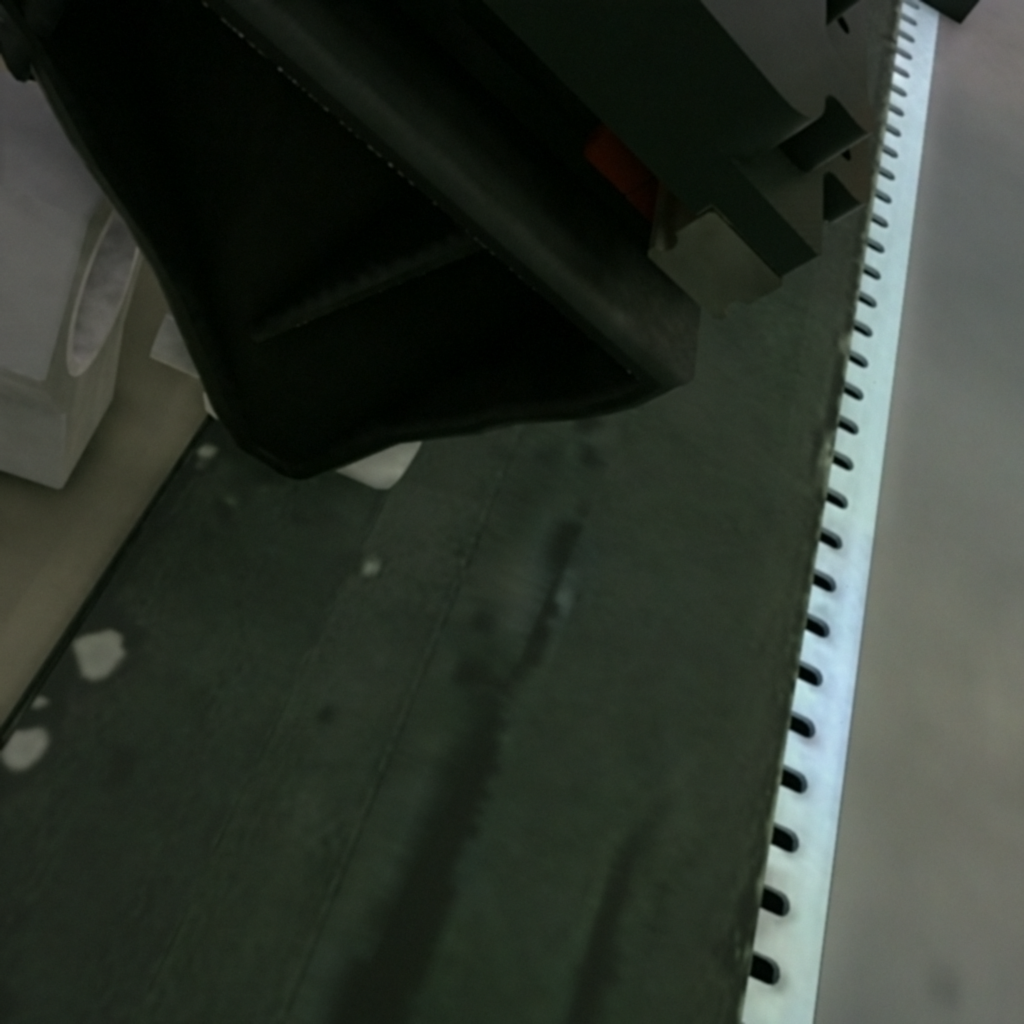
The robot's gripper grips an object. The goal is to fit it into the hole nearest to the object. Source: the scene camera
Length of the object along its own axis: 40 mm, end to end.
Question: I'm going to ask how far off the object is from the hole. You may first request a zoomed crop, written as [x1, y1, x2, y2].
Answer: [0, 150, 340, 490]
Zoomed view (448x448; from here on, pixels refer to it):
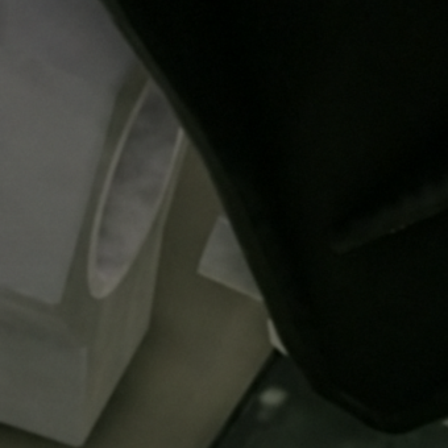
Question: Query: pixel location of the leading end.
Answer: (220, 223)
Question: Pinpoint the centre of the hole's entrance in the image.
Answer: (142, 173)
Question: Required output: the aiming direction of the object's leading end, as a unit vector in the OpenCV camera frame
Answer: [-0.88, -0.39, -0.28]
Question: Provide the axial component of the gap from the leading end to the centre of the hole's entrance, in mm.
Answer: 8.3
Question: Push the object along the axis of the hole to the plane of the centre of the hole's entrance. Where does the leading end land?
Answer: (145, 195)
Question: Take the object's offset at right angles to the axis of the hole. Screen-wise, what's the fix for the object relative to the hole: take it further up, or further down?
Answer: Take it further up on the screen.
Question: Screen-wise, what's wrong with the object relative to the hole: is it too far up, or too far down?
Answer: It's too far down on the screen.
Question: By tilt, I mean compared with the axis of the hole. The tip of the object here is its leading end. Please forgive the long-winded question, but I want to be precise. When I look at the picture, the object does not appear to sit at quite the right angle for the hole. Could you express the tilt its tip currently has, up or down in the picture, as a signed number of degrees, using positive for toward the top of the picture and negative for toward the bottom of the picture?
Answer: +5°
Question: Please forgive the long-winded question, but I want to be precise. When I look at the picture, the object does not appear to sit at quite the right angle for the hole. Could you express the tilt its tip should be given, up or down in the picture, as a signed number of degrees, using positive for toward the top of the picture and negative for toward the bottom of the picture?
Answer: -5°
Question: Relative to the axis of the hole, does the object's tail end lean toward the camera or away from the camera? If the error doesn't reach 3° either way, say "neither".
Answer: away
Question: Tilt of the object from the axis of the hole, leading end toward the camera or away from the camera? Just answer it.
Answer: toward
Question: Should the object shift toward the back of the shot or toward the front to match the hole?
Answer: Toward the front
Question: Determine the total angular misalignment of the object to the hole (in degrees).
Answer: 6
